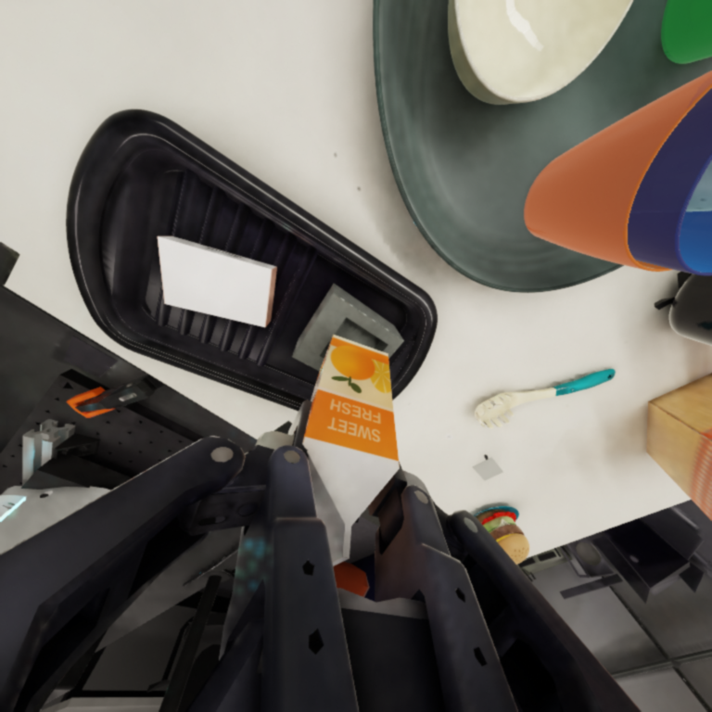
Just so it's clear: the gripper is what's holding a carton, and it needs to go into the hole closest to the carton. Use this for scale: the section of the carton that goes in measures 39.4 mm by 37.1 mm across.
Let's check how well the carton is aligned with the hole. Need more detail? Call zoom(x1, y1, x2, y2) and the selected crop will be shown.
zoom(190, 260, 580, 650)
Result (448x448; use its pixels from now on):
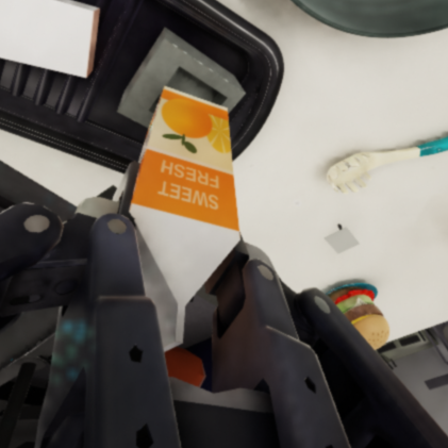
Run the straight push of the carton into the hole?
No. Tilt the carton's tail end 9 deg to the right and 8 deg toward the viewer, pivoting on its leading end. Roll it 15 deg clockwise, as seen from its tail end. Shift the carton 3 mm to the right. Then slide it straight in.
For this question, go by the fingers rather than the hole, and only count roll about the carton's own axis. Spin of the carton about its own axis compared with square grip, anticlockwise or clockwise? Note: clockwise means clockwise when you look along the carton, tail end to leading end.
anticlockwise
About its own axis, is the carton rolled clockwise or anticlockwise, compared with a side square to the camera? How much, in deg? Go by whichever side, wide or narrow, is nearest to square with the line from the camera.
clockwise, 15 deg
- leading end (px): [185, 119]
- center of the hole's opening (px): [188, 104]
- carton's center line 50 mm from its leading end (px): [177, 189]
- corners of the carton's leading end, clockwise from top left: [164, 85], [227, 107], [203, 147], [147, 130]
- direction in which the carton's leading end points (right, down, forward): [0.07, -0.61, 0.79]
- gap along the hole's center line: 20 mm
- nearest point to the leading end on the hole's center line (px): [190, 119]
